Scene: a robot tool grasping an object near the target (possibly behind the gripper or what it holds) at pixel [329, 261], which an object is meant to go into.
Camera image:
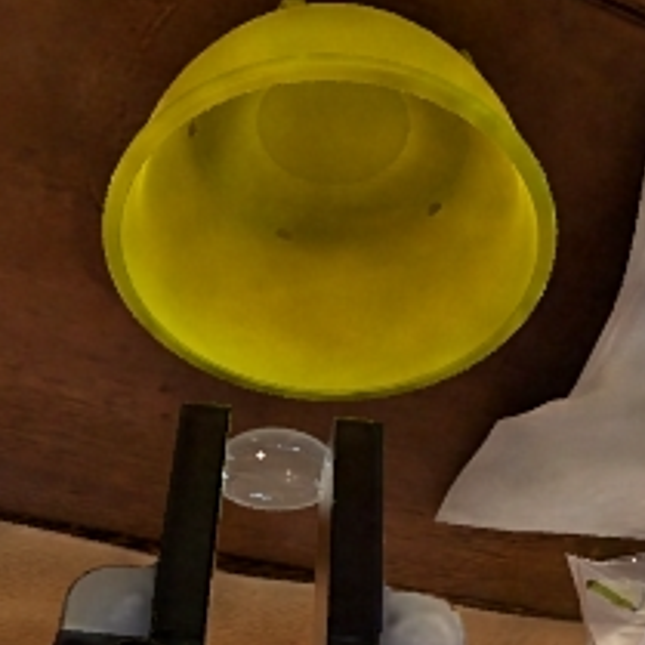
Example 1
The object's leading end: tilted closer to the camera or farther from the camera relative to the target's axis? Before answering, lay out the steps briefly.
If it were straight, the object would be seen about 53° from end-on
It's seen about 61° from end-on
Its rear end leans 61 - 53 = 8° farther from the camera, so its leading end points closer to the camera
Answer: closer

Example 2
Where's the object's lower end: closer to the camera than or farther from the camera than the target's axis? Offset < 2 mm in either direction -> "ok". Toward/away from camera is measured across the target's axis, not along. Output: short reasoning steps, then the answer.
Leading end at [276, 440], target at [329, 261]
Gap along the axis ≈ 3.9 mm
Pushed straight in, it lands at [277, 420]
Its miss has a component of 160.3 px farther from the camera
Scale that way ≈ 4.69 px/mm
Offset = 160.3 / 4.69 = 34.2 mm
Answer: farther

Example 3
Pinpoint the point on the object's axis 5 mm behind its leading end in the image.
[275, 468]

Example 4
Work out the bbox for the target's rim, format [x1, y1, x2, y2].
[120, 82, 538, 393]

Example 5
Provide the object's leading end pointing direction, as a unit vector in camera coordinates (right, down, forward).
[0.04, -0.83, 0.56]

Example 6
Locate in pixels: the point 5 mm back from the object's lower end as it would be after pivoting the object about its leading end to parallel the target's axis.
[275, 466]
